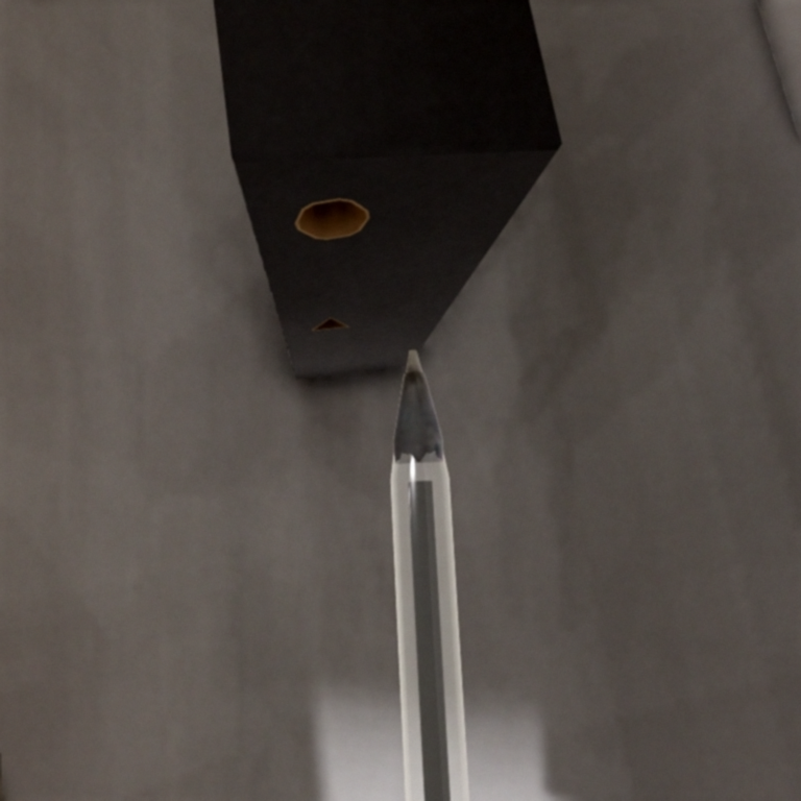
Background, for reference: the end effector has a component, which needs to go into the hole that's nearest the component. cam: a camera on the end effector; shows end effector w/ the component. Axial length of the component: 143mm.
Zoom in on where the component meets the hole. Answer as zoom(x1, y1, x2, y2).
zoom(120, 150, 600, 630)
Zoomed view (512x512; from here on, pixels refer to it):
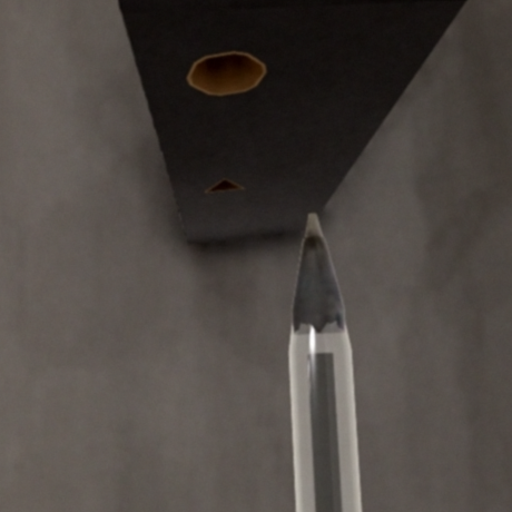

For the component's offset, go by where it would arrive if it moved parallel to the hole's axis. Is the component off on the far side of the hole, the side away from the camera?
Yes

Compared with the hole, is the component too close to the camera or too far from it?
Too far

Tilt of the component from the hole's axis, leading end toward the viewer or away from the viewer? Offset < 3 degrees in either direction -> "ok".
ok

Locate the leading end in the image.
[312, 214]

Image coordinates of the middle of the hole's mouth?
[227, 75]

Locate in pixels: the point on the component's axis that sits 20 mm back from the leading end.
[321, 374]

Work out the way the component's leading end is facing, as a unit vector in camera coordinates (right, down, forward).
[-0.05, -0.99, 0.13]

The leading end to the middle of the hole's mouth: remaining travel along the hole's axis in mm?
18.9 mm

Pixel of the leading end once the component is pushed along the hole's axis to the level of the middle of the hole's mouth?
[289, 77]

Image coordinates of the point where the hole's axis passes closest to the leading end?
[248, 218]

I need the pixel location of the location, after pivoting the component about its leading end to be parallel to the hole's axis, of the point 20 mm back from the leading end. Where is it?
[339, 372]
